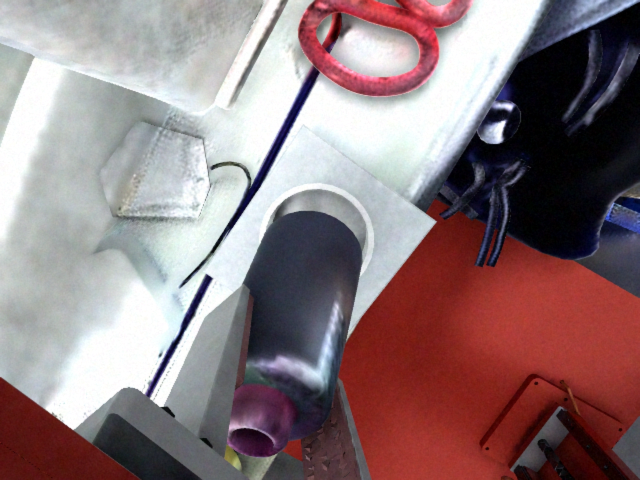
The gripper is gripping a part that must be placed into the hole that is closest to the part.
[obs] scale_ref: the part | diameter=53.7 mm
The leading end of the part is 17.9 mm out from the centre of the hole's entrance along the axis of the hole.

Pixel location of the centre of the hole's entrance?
[316, 241]

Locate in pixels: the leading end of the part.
[312, 251]

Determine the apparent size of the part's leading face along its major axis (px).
96

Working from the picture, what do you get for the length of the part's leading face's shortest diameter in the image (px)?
78

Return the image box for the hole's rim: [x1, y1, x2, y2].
[265, 189, 368, 290]

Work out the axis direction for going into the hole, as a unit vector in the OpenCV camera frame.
[0.05, -0.19, 0.98]

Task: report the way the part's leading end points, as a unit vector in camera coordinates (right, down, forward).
[0.16, -0.53, 0.83]

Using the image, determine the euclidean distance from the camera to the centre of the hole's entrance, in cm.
23.5 cm

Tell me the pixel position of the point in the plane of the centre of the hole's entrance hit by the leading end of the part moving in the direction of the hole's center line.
[314, 244]

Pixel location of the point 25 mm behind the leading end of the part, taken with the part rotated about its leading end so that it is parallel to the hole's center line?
[308, 263]

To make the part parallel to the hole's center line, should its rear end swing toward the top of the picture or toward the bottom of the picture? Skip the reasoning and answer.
Up

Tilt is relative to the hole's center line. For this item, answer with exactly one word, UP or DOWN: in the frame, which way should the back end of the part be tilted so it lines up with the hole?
UP

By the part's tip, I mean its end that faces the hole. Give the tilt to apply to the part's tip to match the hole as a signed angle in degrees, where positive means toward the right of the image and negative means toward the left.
-6°

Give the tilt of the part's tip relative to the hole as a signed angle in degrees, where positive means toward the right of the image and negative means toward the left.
+6°

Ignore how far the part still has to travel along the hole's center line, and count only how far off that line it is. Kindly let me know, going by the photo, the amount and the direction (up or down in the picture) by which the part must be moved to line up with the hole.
Up, 2.3 mm

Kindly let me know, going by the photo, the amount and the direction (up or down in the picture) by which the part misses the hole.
Down, 2.3 mm

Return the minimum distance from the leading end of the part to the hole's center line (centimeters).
0.25

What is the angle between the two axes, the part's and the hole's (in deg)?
22
